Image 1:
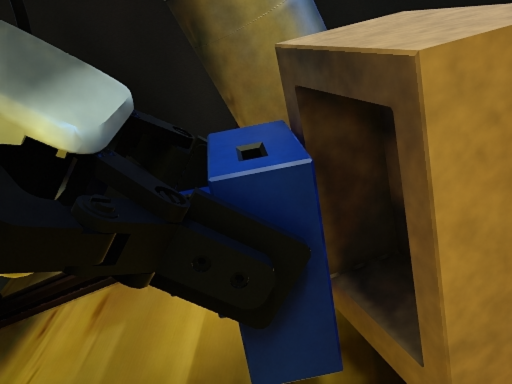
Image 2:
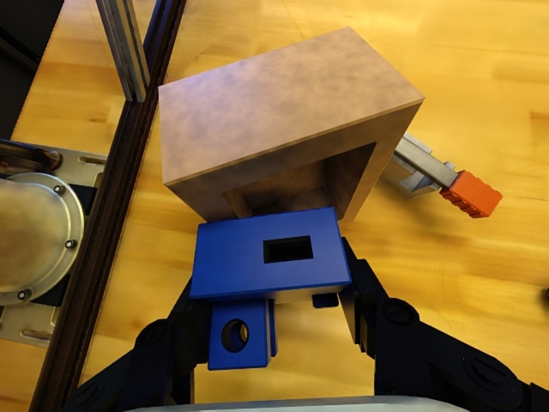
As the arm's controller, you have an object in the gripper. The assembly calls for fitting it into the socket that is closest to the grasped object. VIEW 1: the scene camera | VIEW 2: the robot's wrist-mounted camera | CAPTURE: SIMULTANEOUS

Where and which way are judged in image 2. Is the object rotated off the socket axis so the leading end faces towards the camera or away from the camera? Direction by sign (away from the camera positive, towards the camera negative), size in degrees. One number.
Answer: 3
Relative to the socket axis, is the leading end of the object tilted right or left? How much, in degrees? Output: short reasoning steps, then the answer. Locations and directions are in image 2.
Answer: Leading end at (275, 242)
50 mm back along its center line: (283, 339)
If it were straight, that would be at (305, 334)
The difference has a component of 21.8 px left
At about 2.0 px/mm, that's 21.8 / 2.0 = 10.9 mm
Its tail end leans asin(10.9 / 50) = 13° that way, so its leading end points right
Answer: Right, 13 degrees
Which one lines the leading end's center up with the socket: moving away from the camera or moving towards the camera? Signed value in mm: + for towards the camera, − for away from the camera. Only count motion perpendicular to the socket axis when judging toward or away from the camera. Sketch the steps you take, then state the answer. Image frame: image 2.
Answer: Image 2: leading end at (275, 242), socket at (300, 210)
Image 1: leading end at (311, 235), socket at (353, 214)
Let g be the gap along the axis, d the offset away from image 2's camera, and s the offset to the right in image 2
s ≈ -20.6 mm
In image 2 it looks 12.2 mm out along the axis: 0.92 g + 0.4 d + 0.04 s = 12.2
In image 1 it looks 2.6 mm across the axis (down is positive): 0.92 d + 0.4 s = 2.6
Solving: g = 9.0 mm, d = 11.8 mm
Answer: 11.8
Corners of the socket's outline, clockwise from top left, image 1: (294, 84), (392, 107), (424, 369), (329, 277)
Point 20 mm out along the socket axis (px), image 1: (299, 232)
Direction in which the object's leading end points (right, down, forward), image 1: [0.98, -0.19, 0.03]
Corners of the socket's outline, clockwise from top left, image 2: (220, 193), (377, 140), (342, 219), (260, 247)
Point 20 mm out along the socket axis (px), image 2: (314, 242)
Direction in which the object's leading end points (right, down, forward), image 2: [-0.07, -0.87, 0.49]
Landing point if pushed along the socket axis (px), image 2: (271, 228)
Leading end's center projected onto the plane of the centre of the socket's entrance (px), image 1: (333, 228)
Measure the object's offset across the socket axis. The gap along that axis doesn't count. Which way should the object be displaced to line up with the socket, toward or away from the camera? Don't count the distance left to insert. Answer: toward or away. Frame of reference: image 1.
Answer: toward
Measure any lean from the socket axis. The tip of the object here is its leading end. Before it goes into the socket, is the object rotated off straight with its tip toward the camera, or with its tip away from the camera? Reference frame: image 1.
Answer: It's rotated with its tip toward the camera.
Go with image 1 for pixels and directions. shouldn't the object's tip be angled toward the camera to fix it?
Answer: no
